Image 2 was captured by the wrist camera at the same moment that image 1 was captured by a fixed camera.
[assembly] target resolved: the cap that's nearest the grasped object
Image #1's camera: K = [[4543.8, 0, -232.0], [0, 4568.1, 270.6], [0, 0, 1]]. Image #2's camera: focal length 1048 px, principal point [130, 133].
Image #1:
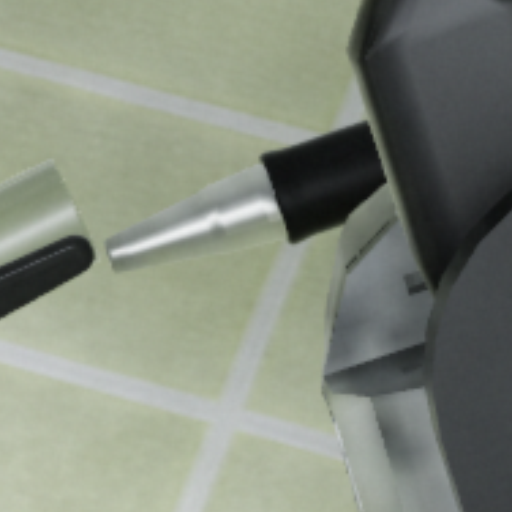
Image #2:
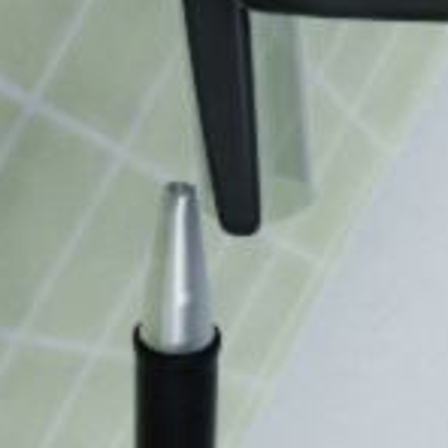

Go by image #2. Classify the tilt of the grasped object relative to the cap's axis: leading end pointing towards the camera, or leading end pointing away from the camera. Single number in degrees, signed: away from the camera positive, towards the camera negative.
-1
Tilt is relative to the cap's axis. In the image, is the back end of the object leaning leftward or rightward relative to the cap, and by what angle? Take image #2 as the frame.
Leftward, 8°
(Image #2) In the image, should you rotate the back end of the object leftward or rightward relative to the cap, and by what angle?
Rightward, 8°
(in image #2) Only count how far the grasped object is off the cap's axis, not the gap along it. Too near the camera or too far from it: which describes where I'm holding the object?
Too far from it.
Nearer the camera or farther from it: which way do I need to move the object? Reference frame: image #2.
Nearer the camera.
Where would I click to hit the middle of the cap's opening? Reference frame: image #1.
[76, 208]
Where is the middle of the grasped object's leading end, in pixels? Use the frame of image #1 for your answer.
[108, 257]
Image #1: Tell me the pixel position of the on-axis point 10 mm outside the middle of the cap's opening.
[180, 157]
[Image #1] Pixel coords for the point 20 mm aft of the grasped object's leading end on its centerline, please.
[324, 183]
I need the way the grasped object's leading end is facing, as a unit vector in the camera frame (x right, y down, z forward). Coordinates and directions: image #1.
[-0.95, 0.32, 0.05]
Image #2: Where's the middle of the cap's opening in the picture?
[257, 198]
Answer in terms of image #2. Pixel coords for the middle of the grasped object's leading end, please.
[179, 187]
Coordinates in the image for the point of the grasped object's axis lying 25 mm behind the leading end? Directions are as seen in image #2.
[175, 417]
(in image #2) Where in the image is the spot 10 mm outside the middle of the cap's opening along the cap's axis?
[268, 300]
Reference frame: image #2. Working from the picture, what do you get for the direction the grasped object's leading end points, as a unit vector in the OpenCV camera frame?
[0.00, -0.93, -0.38]
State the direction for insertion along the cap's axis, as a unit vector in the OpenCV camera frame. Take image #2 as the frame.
[-0.13, -0.92, -0.36]
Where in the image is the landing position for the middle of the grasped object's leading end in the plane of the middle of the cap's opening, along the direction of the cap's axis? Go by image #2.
[178, 182]
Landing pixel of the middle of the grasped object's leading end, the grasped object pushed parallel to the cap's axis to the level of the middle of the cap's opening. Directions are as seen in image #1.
[103, 259]
